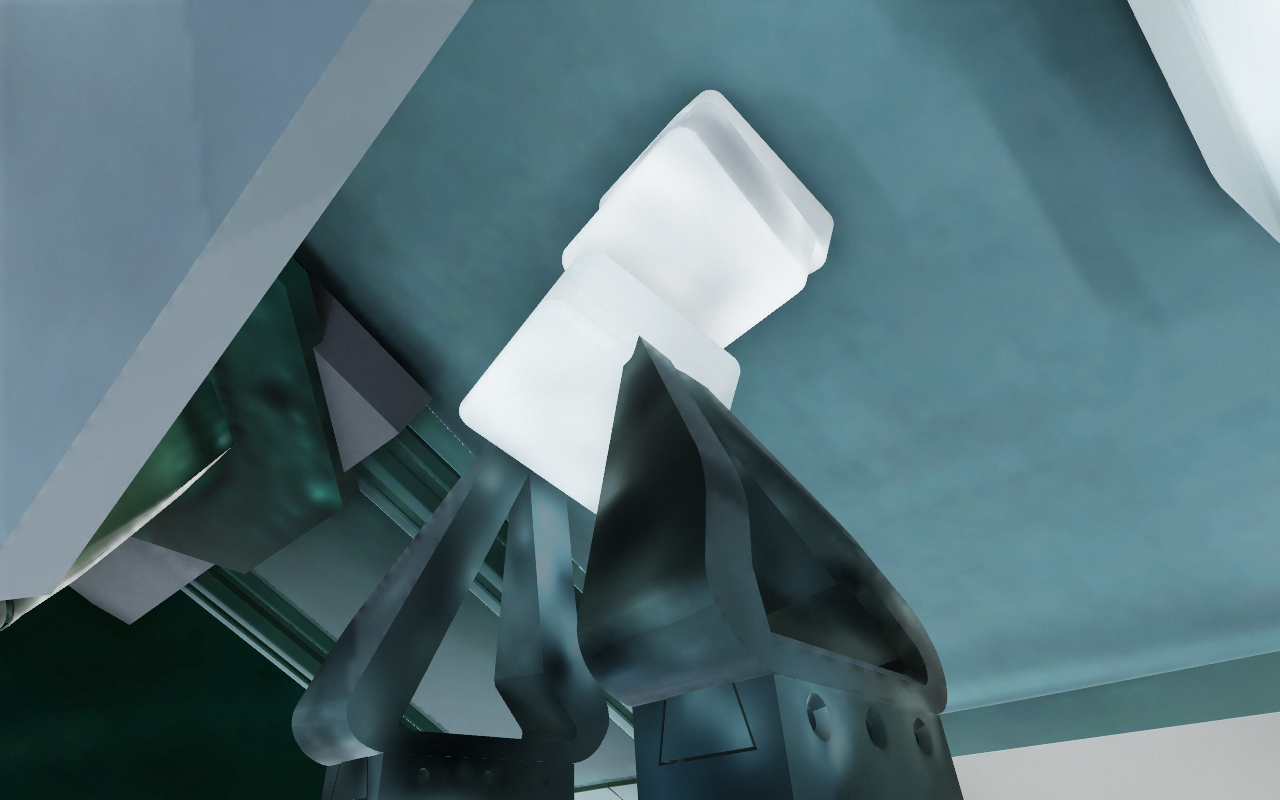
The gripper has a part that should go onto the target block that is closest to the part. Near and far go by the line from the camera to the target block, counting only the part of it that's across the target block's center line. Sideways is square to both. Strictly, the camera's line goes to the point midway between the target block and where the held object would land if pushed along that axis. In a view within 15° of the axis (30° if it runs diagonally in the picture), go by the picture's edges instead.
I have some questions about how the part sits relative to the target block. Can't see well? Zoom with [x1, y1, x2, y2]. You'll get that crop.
[350, 0, 1000, 650]
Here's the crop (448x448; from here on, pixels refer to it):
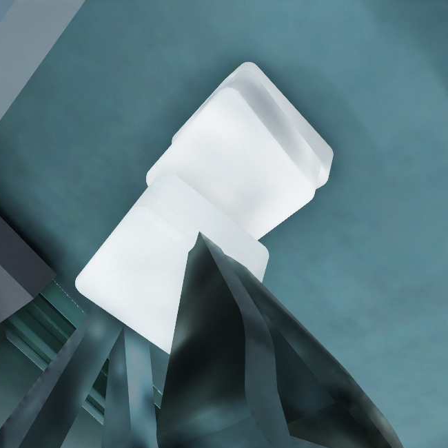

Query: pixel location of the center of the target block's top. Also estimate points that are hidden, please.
(225, 185)

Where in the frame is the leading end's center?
(182, 250)

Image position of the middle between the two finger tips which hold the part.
(164, 256)

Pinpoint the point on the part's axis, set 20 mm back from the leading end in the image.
(161, 289)

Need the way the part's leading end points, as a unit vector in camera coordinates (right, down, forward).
[0.27, -0.59, 0.76]

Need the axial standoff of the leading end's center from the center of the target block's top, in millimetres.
7 mm

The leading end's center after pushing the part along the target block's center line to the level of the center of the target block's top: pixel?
(189, 238)

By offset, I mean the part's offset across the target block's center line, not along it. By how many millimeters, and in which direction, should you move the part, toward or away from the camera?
23 mm toward the camera

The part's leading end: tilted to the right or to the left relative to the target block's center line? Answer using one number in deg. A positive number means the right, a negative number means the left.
-2

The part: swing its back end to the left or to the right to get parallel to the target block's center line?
Left

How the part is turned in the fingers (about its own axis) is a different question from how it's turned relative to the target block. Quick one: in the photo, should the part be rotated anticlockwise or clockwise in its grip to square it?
It should be rotated clockwise in its grip.

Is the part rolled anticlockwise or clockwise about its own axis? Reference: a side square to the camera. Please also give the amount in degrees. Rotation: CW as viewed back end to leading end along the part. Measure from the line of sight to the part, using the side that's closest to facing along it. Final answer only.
Clockwise, 12 degrees

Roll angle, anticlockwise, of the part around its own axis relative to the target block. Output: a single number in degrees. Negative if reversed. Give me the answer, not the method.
6

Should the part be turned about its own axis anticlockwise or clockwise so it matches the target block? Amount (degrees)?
Clockwise, 6 degrees

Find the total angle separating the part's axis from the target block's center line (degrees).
3 degrees
